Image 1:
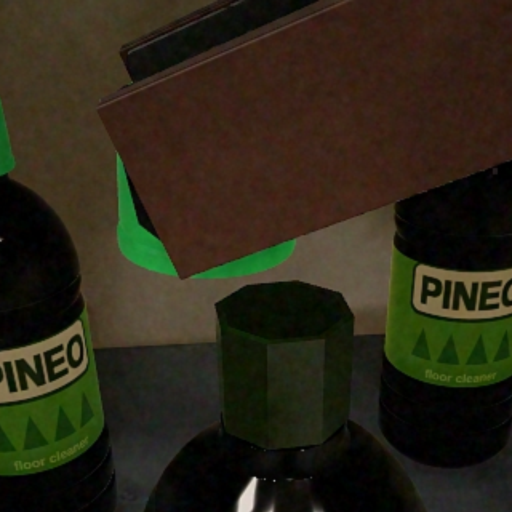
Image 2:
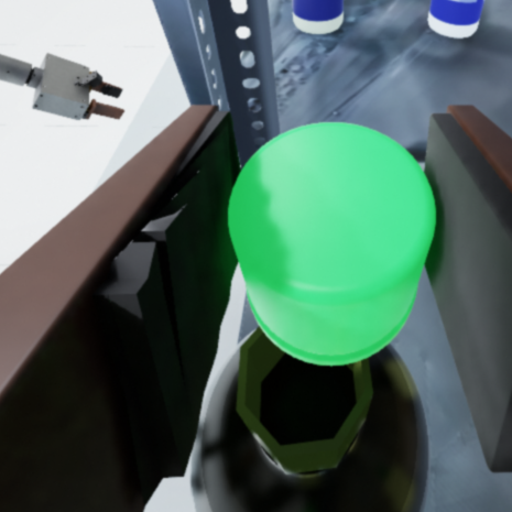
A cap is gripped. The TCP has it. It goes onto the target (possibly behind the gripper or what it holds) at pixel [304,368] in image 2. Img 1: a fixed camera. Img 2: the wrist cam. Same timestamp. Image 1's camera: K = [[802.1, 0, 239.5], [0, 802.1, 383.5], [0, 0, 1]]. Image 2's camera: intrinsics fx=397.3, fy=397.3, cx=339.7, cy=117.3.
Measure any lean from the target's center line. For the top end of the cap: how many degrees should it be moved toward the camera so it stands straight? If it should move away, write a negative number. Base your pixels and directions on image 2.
-3.3°

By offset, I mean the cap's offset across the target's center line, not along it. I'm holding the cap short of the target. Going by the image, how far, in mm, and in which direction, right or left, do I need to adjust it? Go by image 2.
5.5 mm, left

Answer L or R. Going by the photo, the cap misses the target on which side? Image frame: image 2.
R

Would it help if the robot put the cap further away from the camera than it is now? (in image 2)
No

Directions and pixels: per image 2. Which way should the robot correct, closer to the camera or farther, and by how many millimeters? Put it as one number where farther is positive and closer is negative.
-12.1 mm
